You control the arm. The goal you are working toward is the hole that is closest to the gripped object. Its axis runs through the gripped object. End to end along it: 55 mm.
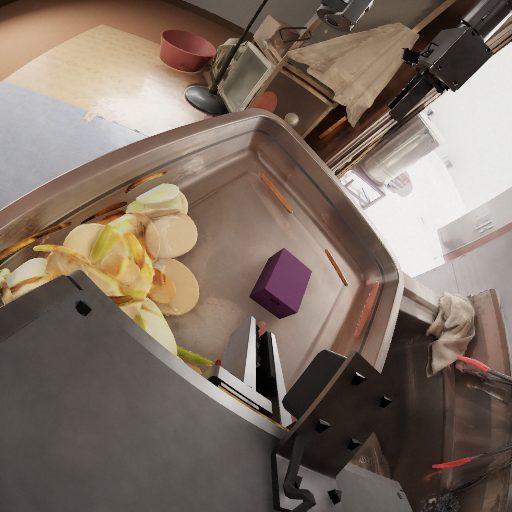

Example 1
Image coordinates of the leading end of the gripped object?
(263, 321)

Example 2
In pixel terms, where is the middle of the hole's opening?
(274, 301)

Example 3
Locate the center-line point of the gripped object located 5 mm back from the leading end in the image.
(260, 327)

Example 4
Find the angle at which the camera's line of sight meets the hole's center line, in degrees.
59°

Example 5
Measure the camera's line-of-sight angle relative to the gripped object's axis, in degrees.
64°

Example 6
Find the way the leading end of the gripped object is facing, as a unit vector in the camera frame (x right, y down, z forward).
[0.43, -0.66, 0.61]

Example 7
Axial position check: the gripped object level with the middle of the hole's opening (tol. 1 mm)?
No

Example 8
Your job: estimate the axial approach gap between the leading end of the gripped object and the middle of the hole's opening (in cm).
2.2 cm

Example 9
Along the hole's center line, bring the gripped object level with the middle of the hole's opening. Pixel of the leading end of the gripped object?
(274, 297)
